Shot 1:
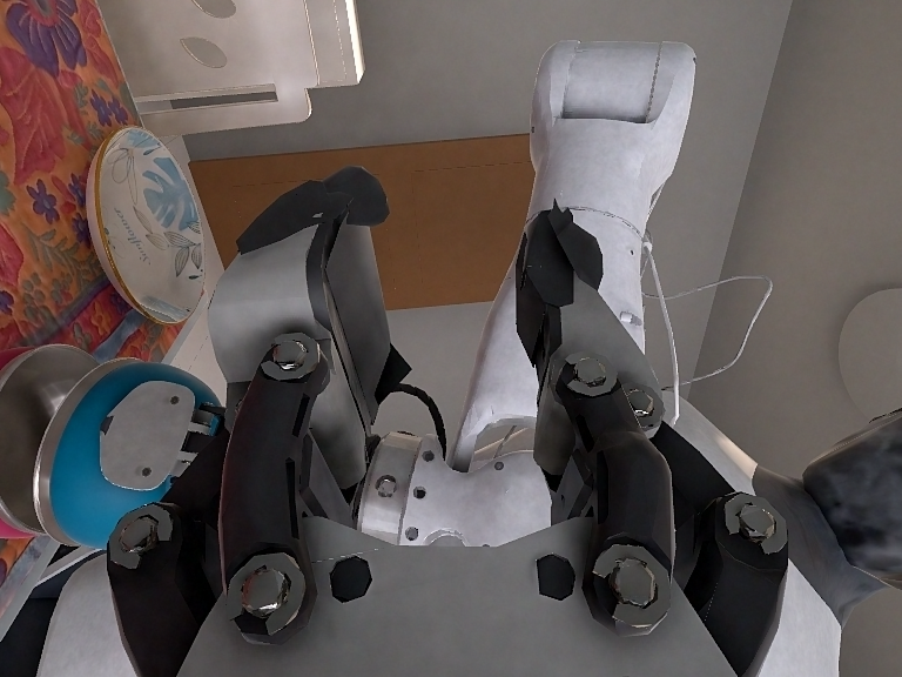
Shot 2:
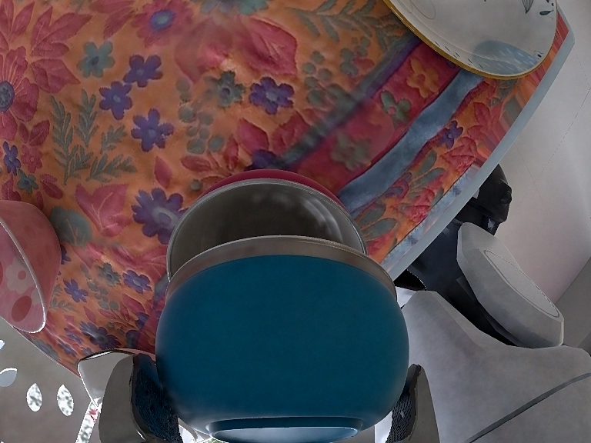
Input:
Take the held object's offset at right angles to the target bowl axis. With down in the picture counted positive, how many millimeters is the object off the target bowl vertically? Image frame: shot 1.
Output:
10.3 mm
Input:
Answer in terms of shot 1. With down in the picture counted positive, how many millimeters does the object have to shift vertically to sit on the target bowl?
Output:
-10.3 mm
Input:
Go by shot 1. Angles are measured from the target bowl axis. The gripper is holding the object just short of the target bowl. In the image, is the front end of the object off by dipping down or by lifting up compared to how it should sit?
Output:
up
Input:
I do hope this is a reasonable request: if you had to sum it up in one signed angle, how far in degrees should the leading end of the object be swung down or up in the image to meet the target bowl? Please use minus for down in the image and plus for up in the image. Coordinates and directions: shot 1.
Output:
-13.7°
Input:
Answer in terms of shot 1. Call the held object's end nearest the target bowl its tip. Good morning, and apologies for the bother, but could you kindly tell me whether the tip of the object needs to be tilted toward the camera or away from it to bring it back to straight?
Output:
Toward
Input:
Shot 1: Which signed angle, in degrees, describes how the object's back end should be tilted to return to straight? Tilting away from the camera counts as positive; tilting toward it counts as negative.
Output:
+2.5°
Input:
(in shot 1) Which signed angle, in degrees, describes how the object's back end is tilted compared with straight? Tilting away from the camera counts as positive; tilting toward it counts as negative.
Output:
-2.5°
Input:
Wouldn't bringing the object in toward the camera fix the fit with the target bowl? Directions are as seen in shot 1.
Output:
Yes
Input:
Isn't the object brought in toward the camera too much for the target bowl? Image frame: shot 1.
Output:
No
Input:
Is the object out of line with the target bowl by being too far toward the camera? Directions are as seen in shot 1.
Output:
No
